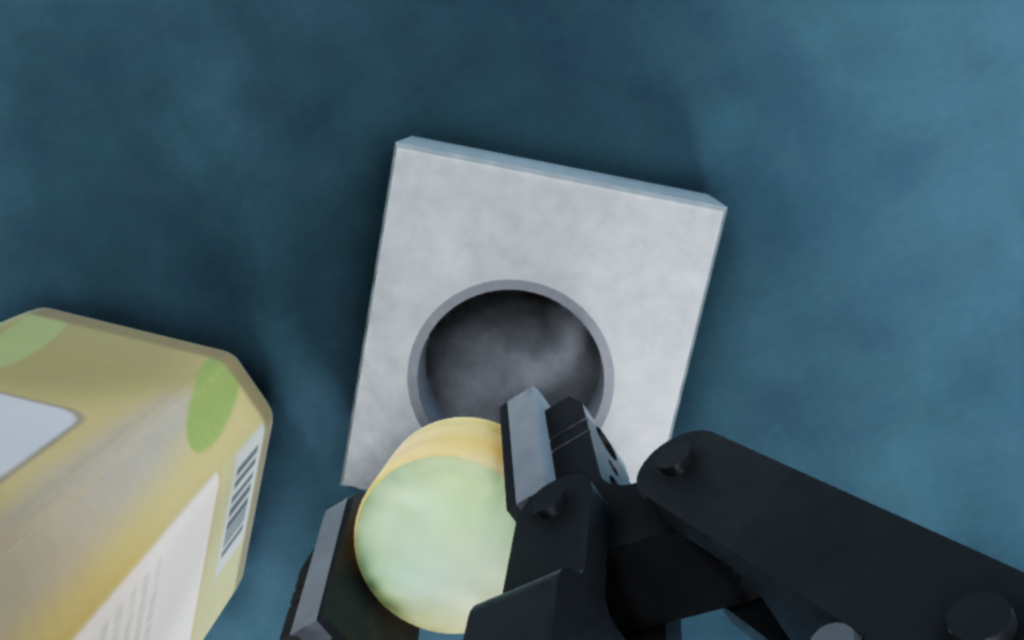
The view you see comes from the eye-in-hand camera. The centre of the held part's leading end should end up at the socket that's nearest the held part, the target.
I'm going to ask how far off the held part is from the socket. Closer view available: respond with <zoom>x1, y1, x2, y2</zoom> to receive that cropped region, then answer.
<zoom>180, 20, 800, 640</zoom>
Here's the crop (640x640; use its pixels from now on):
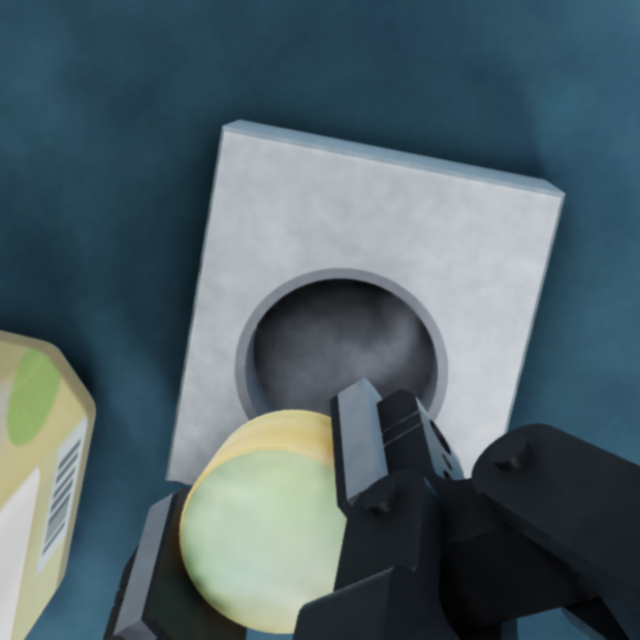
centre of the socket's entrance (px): [341, 372]
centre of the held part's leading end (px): [297, 496]
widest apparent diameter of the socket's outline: 193 px
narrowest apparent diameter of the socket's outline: 183 px
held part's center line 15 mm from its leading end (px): [283, 529]
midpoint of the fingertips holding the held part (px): [289, 499]
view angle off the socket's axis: 17°
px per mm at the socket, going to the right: 5.5
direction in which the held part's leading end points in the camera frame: [0.10, -0.18, 0.98]
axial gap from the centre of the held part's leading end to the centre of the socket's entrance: 10.1 mm
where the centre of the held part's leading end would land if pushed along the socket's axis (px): [301, 474]
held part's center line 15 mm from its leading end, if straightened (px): [289, 535]

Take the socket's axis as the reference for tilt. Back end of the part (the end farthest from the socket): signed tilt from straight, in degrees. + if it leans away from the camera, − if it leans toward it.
-3°

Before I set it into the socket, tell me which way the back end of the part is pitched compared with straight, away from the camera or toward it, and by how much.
Toward the camera by 3°

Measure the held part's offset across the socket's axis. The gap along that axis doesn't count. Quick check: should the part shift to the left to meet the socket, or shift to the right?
It should shift to the right.

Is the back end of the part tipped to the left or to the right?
left

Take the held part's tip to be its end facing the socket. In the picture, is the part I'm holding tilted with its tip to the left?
No

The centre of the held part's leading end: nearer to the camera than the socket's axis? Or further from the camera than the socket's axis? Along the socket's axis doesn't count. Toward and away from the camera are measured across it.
further

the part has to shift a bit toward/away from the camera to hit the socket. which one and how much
toward, 20.8 mm
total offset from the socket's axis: 21.2 mm
